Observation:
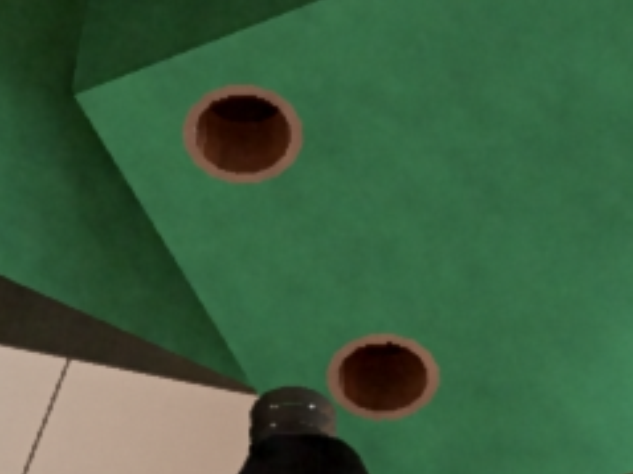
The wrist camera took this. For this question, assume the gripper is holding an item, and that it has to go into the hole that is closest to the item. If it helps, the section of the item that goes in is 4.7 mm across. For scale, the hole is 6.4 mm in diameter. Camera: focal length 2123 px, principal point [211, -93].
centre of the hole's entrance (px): [242, 134]
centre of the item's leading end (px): [293, 408]
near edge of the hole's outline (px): [243, 94]
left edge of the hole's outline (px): [194, 133]
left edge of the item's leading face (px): [249, 406]
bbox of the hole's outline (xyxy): [194, 94, 291, 173]
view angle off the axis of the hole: 35°
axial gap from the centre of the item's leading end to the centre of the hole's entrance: 2.9 cm
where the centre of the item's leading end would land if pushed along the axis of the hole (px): [297, 109]
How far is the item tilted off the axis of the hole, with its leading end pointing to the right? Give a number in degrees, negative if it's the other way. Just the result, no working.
0
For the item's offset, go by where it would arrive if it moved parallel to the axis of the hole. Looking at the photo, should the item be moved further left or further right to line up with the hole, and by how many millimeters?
Further left, 4 mm
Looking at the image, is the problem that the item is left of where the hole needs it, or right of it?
It's right of it.
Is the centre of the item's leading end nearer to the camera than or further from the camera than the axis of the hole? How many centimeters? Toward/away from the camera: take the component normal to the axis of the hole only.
nearer, 0.2 cm
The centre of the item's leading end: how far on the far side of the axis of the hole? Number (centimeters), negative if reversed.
-0.2
